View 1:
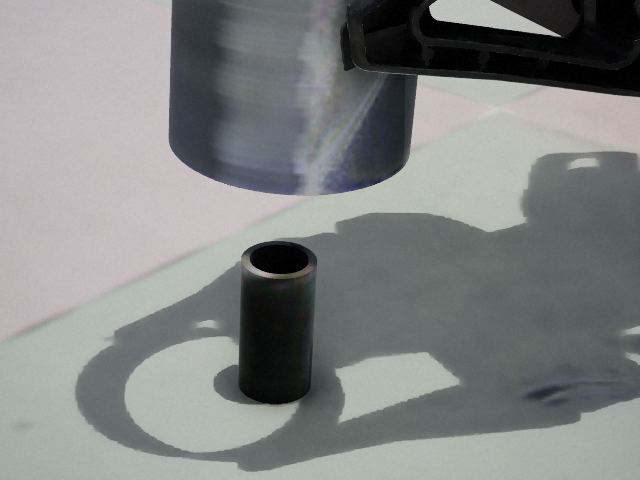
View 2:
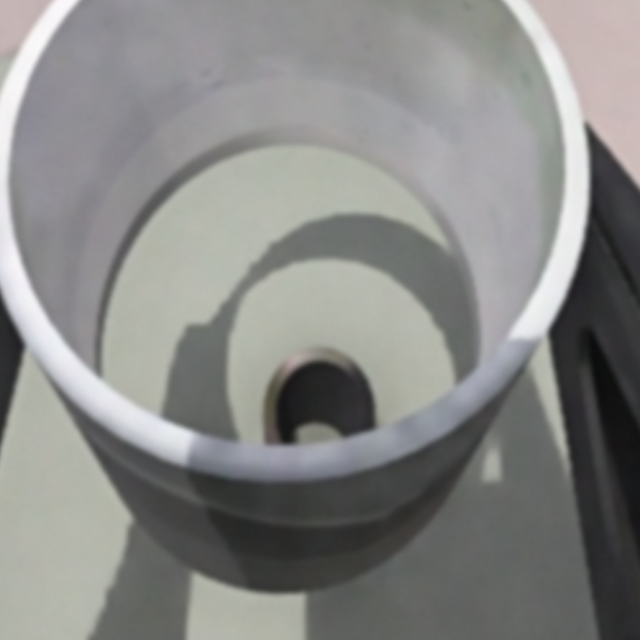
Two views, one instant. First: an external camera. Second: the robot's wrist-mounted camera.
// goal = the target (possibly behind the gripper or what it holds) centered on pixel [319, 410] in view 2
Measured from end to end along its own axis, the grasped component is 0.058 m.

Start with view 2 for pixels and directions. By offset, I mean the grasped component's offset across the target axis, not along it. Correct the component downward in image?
Yes
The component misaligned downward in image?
No
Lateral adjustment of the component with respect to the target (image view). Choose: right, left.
Right
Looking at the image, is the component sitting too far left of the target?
Yes
